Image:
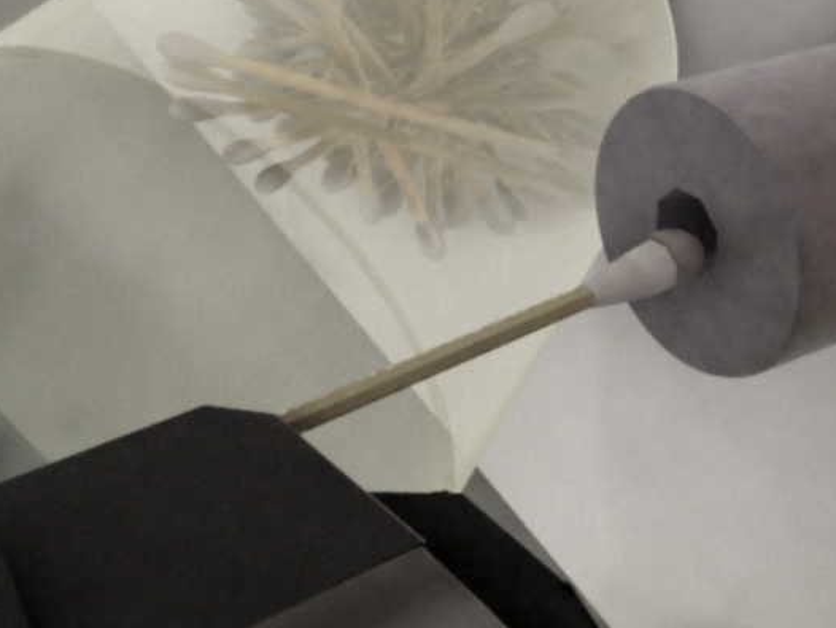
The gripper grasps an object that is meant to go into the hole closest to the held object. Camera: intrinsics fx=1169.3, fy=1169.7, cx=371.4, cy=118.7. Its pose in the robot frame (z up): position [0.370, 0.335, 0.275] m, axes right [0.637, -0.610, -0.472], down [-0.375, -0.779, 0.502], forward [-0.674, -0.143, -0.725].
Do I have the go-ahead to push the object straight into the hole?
Not yet. Tilt the object's tail end 4.5° up in the image, pivoting on its leading end. Move the object 1.7 mm up in the image and 1.7 mm away from the camera. Then guide it straight in.
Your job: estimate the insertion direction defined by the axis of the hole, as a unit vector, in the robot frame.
[0.36, -0.45, -0.82]
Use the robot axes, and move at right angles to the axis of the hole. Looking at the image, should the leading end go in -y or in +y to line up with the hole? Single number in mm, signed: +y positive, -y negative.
1.3
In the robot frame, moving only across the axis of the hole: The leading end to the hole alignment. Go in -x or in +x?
-x
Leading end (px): [696, 248]
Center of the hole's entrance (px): [685, 232]
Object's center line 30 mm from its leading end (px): [423, 366]
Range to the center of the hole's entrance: 11.4 cm
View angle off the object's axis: 50.7°
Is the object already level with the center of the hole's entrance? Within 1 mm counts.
Yes
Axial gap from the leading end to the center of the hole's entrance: 0.9 mm
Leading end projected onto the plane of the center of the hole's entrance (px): [703, 246]
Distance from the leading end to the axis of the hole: 2.4 mm
